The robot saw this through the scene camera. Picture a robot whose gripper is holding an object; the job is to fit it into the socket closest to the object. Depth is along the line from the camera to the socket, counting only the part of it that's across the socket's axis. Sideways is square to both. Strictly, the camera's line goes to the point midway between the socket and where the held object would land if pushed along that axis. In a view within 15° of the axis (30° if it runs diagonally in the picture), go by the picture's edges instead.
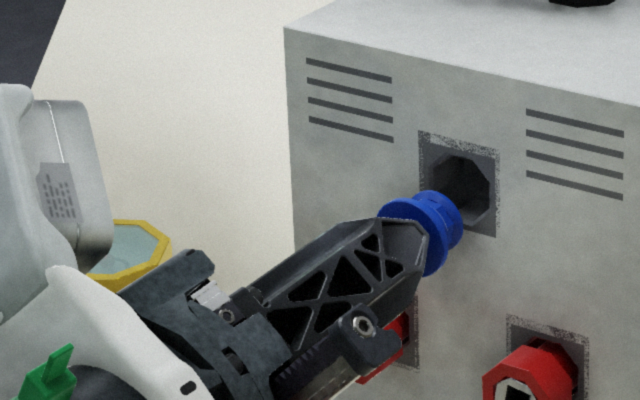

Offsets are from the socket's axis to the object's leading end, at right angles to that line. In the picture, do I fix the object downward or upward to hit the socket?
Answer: Fix it upward in the picture.
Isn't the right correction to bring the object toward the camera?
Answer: Yes
